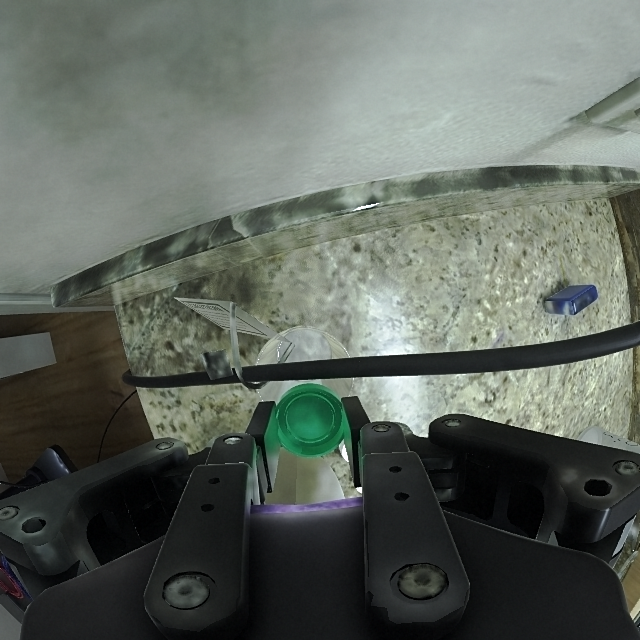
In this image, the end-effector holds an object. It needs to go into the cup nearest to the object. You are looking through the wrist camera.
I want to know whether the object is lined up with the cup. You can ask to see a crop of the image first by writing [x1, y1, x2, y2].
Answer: [170, 310, 410, 550]
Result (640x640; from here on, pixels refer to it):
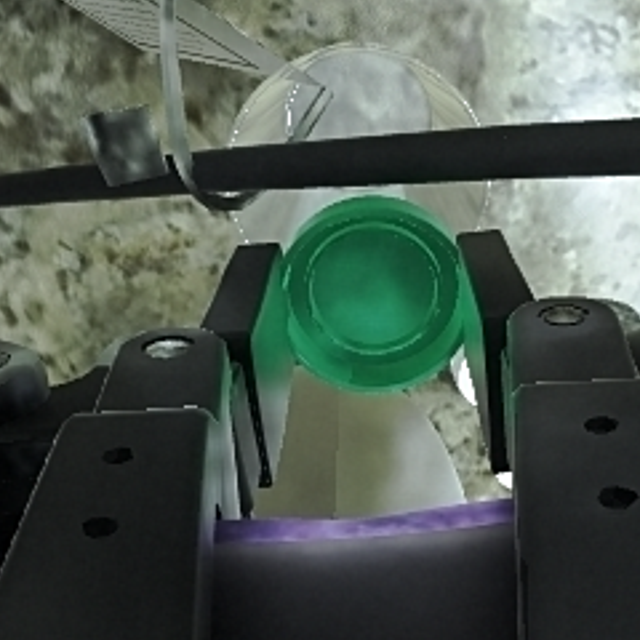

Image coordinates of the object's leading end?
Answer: [373, 284]

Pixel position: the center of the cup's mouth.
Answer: [357, 180]

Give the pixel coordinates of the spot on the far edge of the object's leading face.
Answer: [375, 369]

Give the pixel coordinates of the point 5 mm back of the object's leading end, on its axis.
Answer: [373, 295]

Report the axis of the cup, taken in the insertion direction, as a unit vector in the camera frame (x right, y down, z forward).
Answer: [-0.05, -0.05, 1.00]

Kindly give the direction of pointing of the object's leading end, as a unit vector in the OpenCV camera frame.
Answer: [-0.03, -0.02, 1.00]

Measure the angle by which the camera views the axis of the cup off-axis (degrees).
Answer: 14

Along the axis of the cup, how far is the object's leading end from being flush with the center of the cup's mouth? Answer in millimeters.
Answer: Unclear when looking along the axis: probably 27 to 45 mm. A side view would settle it.

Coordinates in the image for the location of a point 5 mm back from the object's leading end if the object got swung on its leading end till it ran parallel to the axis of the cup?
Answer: [373, 296]

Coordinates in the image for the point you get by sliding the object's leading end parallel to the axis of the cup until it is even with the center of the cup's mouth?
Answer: [370, 227]

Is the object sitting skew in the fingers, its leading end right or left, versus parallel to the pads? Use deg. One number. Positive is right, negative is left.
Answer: 0

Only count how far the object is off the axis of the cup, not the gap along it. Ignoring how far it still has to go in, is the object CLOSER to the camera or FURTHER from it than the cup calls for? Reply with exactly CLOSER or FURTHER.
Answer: FURTHER

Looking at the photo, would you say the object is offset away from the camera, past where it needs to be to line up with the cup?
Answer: Yes

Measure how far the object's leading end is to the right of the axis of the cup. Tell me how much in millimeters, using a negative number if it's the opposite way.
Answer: 2.4

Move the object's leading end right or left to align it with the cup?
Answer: Left

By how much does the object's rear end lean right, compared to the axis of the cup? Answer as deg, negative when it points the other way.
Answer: -1
